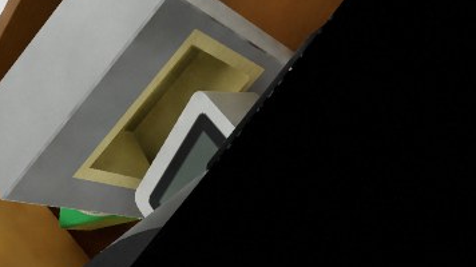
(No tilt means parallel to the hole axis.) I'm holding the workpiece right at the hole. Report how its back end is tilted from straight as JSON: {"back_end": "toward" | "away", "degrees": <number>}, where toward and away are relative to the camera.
{"back_end": "away", "degrees": 6.2}

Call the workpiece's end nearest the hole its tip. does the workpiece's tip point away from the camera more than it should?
no

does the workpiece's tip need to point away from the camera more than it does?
yes

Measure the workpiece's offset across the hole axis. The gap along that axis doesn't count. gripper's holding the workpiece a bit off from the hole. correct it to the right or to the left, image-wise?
to the left

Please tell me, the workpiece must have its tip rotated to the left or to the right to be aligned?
To the right.

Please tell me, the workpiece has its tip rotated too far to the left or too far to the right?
Too far to the left.

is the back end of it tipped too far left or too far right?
right

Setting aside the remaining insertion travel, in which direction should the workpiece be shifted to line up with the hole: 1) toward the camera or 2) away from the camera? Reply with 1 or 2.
1

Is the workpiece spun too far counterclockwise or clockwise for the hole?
Counterclockwise
